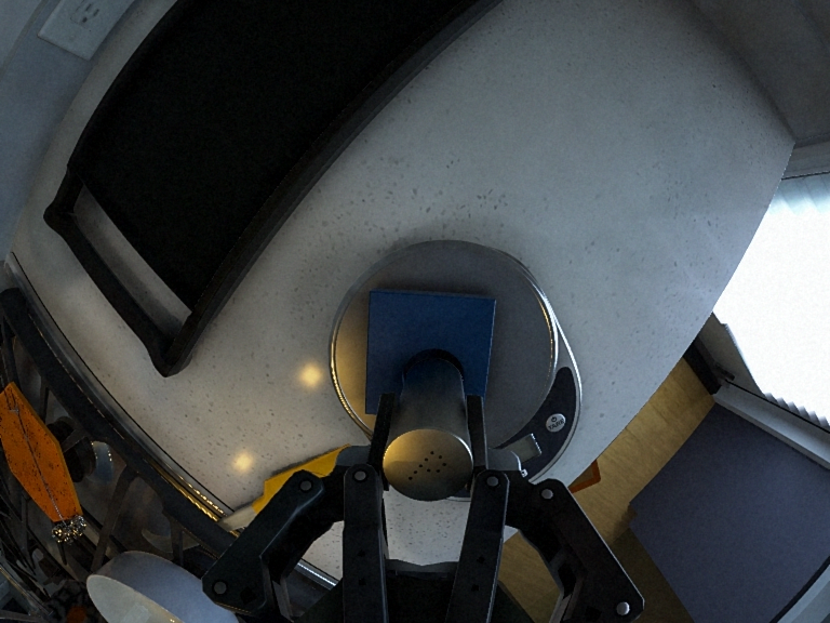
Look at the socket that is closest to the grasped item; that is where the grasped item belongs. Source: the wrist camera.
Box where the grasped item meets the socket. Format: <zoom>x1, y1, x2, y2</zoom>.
<zoom>330, 300, 520, 490</zoom>
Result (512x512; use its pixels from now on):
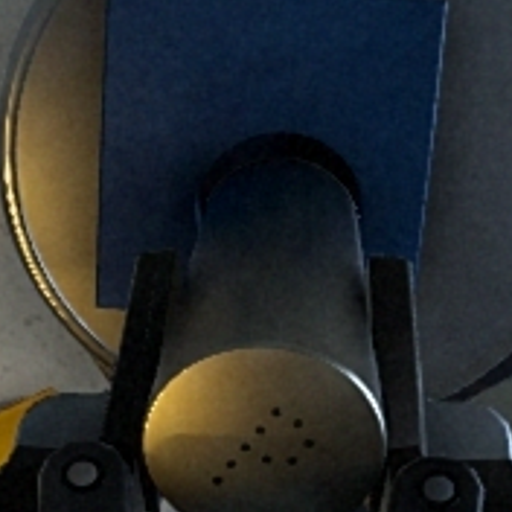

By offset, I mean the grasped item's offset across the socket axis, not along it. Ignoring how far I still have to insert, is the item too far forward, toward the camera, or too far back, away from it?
It's too far back.

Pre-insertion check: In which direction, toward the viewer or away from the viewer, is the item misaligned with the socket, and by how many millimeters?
Away from the viewer, 3 mm

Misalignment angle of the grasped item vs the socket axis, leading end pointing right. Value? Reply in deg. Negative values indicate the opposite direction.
3.4
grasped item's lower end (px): (280, 232)
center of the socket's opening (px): (279, 213)
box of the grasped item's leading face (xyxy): [200, 155, 359, 303]
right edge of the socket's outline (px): (362, 204)
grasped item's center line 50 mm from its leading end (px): (271, 342)
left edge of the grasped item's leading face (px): (201, 237)
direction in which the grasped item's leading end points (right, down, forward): [0.07, -0.16, 0.98]
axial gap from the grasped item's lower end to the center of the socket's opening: 4 mm
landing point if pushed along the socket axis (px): (279, 224)
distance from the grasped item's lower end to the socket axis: 3 mm
